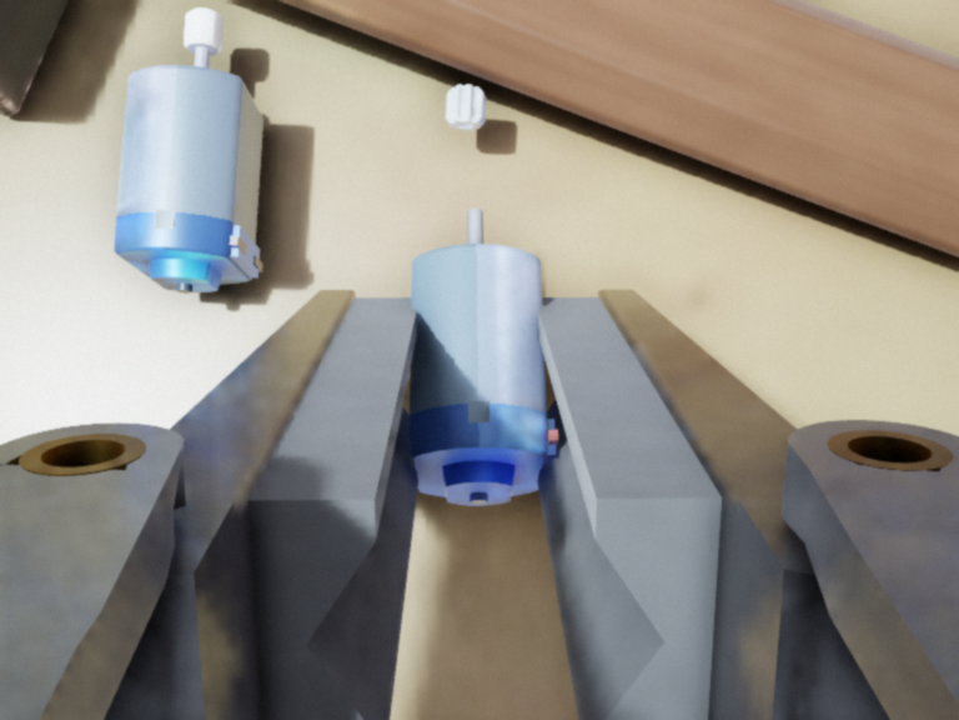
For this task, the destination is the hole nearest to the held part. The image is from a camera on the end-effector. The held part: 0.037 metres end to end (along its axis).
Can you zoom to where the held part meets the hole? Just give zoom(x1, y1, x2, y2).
zoom(290, 0, 790, 500)
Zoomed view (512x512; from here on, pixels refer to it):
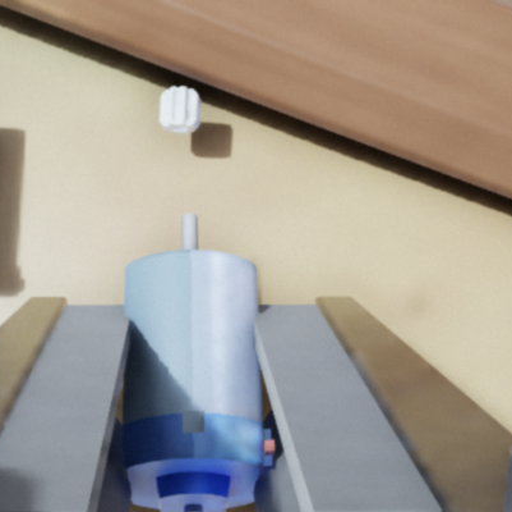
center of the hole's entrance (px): (179, 128)
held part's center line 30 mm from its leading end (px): (192, 454)
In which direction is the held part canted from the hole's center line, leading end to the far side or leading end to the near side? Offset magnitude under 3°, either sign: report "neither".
far side
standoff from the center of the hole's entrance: 14 mm
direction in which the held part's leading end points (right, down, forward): [-0.01, -0.92, 0.40]
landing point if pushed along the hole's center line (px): (195, 103)
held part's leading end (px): (189, 216)
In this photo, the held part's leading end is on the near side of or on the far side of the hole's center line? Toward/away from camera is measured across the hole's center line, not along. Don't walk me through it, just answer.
near side
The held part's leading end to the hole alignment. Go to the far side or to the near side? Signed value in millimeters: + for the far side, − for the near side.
9
